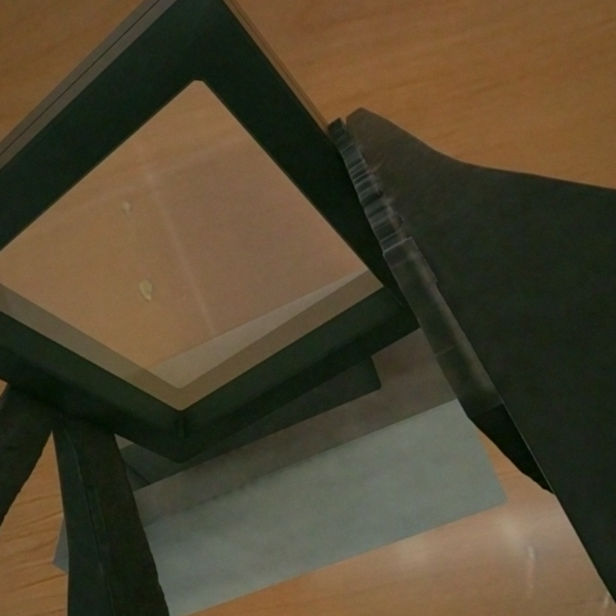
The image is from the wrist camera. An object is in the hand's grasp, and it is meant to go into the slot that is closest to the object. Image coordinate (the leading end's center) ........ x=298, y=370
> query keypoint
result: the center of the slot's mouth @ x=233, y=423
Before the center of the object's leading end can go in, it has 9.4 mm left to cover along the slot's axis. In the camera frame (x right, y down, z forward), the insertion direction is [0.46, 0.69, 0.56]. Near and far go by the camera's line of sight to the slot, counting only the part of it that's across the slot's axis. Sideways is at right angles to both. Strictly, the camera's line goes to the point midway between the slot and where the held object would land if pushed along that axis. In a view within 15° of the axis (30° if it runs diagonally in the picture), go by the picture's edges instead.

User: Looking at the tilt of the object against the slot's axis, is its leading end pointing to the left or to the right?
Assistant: Right
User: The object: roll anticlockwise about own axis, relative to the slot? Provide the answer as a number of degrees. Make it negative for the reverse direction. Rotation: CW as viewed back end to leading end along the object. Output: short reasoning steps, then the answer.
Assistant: Across its leading end, its midline runs from x=179, y=440 to x=444, y=284
Matched to the slot, that would run from x=179, y=443 to x=442, y=281
So it's rolled about 1° clockwise
Final answer: -1
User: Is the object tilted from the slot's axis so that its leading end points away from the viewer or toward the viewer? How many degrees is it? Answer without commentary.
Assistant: Away, 3°
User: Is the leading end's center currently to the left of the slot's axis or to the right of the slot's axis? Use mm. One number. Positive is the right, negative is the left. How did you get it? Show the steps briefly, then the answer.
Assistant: Leading end at x=298, y=370, slot at x=233, y=423
Gap along the axis ≈ 9.4 mm
Pushed straight in, it lands at x=316, y=396
Its miss has a component of 82.2 px to the right
Scale that way ≈ 4.39 px/mm
Offset = 82.2 / 4.39 = 18.7 mm
Final answer: +18.7
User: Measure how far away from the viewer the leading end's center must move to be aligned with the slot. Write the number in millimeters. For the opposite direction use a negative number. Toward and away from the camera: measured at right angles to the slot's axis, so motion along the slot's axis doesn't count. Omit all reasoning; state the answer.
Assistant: +10.3
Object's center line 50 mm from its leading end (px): x=119, y=232
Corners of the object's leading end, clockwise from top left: x=178, y=417, x=431, y=261, x=458, y=308, x=180, y=466
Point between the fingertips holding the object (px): x=191, y=271
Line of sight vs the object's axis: 45°
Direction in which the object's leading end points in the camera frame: [0.60, 0.51, 0.62]
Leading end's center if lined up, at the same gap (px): x=212, y=400
